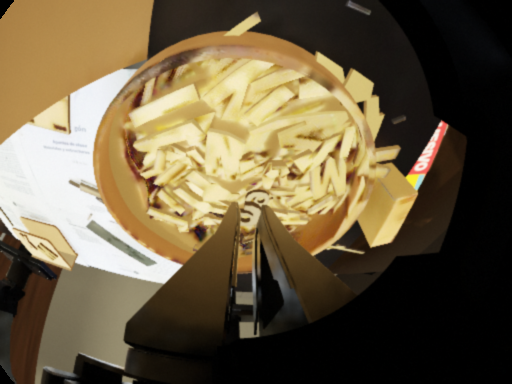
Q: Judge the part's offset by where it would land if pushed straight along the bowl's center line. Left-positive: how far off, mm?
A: -8 mm

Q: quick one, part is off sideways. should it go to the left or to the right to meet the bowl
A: to the left

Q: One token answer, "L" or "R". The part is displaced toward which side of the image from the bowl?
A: R
